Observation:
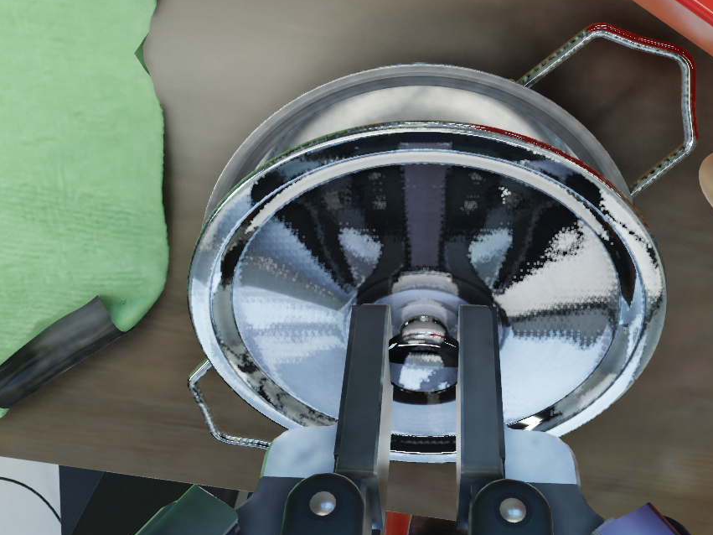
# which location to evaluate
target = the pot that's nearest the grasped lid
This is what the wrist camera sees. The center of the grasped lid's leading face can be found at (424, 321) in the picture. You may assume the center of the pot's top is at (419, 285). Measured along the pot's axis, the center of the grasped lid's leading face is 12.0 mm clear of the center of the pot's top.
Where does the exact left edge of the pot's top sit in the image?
(200, 288)
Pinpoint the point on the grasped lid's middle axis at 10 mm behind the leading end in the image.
(423, 357)
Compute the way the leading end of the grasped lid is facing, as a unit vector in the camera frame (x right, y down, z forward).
[0.04, -0.65, 0.76]
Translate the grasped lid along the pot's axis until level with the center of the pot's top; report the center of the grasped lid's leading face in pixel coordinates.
(423, 292)
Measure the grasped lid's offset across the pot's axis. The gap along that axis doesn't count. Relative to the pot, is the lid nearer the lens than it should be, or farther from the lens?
Farther
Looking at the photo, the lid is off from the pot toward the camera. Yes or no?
No
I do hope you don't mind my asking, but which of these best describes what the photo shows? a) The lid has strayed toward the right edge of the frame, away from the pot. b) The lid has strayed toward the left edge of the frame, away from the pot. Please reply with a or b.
a
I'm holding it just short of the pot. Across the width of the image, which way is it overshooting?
To the right.
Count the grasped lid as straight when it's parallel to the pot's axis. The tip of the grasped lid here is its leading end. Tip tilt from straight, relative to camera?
13.0° toward the camera.
